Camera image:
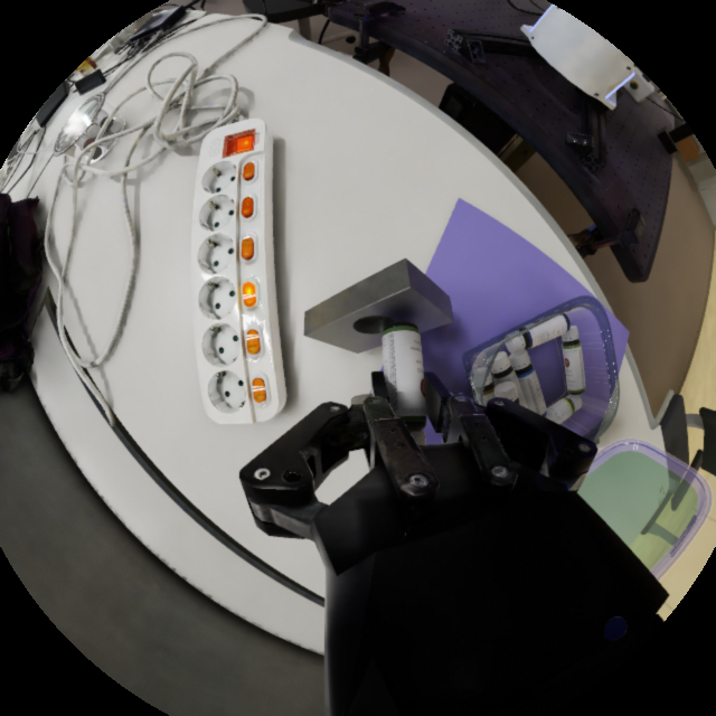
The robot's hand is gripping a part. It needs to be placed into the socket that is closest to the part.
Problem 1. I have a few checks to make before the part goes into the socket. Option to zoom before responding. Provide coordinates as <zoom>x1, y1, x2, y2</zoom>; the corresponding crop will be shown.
<zoom>310, 260, 500, 450</zoom>
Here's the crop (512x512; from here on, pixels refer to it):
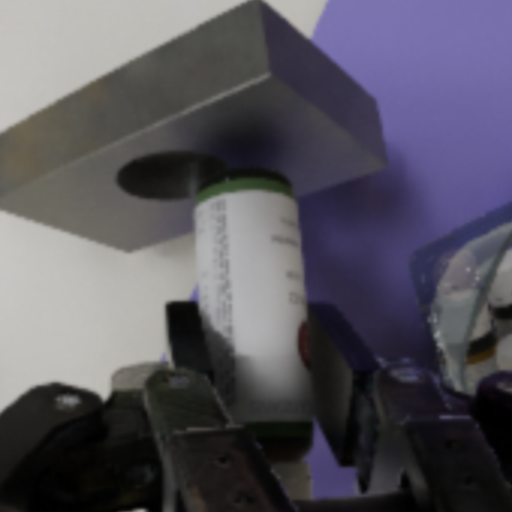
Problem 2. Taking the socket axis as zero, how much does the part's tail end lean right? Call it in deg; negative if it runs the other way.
-1.1
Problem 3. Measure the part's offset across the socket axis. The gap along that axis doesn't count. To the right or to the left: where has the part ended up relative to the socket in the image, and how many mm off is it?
To the right, 16.7 mm
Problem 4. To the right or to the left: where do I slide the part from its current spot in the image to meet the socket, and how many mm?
To the left, 16.7 mm
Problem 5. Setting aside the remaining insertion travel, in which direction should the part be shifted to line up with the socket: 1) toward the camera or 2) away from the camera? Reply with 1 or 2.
2
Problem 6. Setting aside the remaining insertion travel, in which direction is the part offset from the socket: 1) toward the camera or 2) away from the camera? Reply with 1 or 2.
1
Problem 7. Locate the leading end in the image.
(243, 184)
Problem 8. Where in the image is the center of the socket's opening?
(173, 177)
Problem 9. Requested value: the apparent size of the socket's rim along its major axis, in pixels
115
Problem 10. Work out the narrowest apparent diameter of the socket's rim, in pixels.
49
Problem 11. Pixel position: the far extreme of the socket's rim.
(177, 199)
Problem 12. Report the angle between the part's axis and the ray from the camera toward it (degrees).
66.4
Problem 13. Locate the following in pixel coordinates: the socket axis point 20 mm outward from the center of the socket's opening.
(178, 254)
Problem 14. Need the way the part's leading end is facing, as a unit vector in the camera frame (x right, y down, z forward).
[-0.02, -0.95, 0.31]
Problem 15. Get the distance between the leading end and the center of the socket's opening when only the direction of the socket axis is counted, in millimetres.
5.2
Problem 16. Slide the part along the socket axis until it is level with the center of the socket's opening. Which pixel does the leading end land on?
(241, 164)
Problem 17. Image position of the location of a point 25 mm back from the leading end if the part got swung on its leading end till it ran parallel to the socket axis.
(253, 285)
